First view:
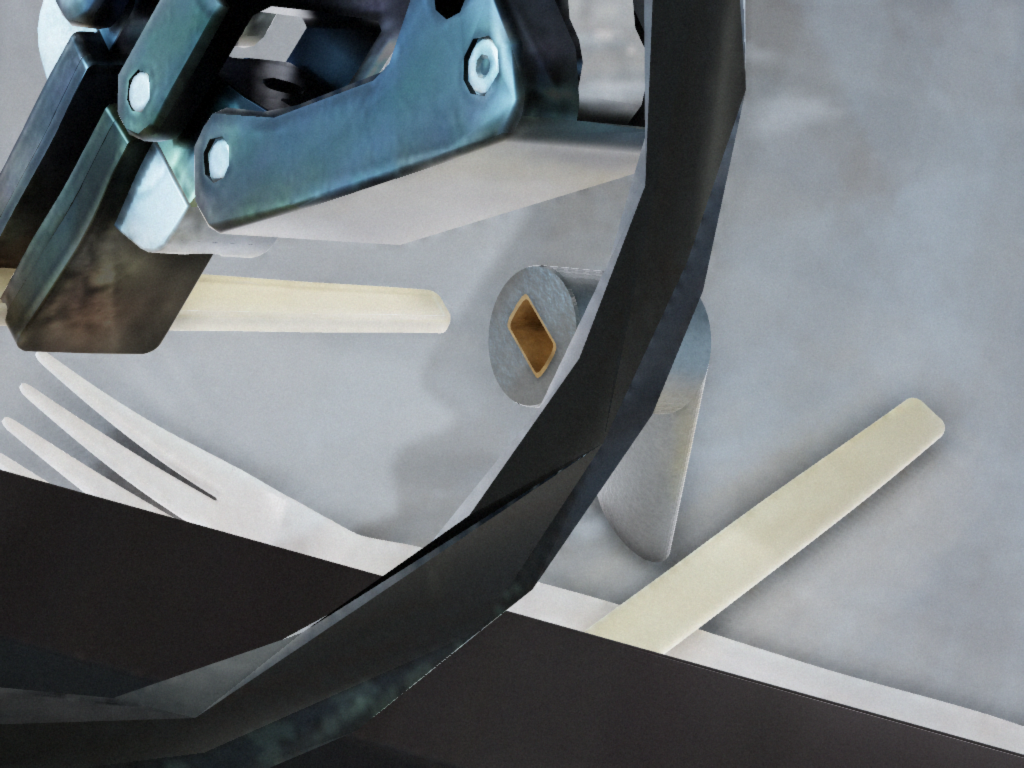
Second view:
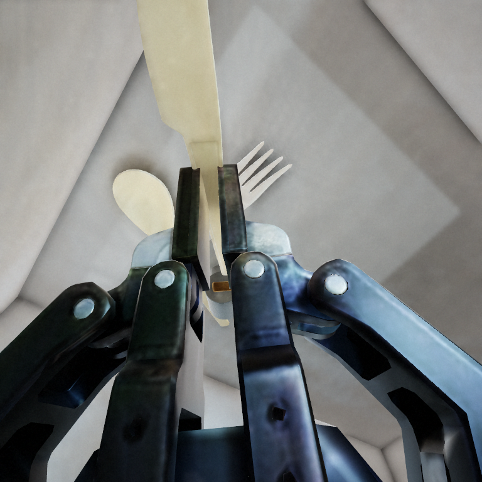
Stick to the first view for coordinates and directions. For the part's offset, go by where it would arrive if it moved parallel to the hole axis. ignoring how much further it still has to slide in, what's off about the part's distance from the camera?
it's too far

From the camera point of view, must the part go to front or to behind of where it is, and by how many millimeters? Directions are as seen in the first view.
To front, 3 mm

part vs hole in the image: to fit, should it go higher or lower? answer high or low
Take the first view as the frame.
low

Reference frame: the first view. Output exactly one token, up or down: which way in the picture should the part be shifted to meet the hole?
down

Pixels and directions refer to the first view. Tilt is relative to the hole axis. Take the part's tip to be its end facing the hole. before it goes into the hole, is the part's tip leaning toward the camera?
no

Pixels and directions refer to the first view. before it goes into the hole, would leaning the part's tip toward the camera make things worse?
no

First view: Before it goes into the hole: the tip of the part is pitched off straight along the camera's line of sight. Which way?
Away from the lens
